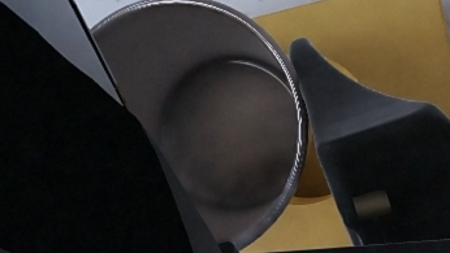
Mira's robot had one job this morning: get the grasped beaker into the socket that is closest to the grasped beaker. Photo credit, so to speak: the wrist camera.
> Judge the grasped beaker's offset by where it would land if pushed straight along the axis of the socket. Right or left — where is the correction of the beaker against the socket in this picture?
Right

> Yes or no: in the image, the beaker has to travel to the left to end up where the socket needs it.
No

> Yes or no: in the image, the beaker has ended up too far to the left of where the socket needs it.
Yes

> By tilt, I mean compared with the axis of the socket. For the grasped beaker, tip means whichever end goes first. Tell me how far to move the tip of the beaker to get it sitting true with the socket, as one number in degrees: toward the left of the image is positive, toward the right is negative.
-4°

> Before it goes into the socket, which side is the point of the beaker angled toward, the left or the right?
It's angled toward the left.

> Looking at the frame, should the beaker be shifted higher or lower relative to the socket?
Higher

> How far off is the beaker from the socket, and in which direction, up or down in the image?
2.0 mm down

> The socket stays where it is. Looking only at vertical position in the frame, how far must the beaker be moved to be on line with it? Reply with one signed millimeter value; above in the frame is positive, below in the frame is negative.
+2.0 mm
